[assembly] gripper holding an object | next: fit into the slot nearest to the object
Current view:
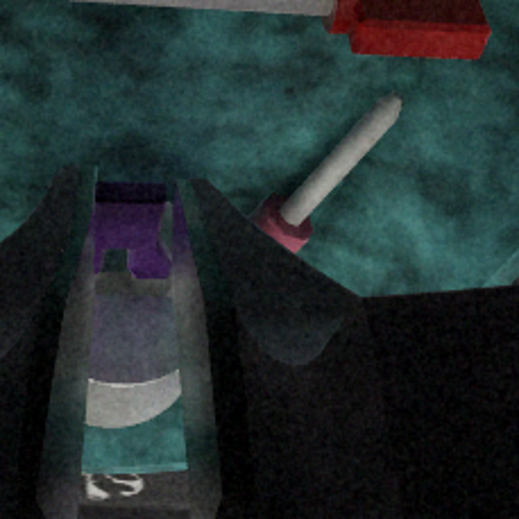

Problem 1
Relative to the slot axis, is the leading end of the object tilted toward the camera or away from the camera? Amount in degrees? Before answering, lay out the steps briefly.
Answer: If it were straight, the object would be seen about 20° from end-on
It's seen about 21° from end-on
Its rear end leans 21 - 20 = 1° away from the camera, so its leading end points toward the camera
So: toward, 1 degree
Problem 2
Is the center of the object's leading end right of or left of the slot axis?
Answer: left
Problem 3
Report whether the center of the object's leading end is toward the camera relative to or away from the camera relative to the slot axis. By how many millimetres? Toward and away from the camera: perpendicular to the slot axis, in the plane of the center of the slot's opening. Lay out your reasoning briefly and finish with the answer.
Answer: Leading end at (114, 271), slot at (121, 284)
Gap along the axis ≈ 0.5 mm
Pushed straight in, it lands at (114, 272)
Its miss has a component of 10.3 px away from the camera
Scale that way ≈ 4.61 px/mm
Offset = 10.3 / 4.61 = 2.2 mm
So: away, 2.2 mm
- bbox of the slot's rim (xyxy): [64, 270, 179, 296]
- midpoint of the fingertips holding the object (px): (122, 154)
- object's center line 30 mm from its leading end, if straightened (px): (124, 211)
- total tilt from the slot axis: 1 degree
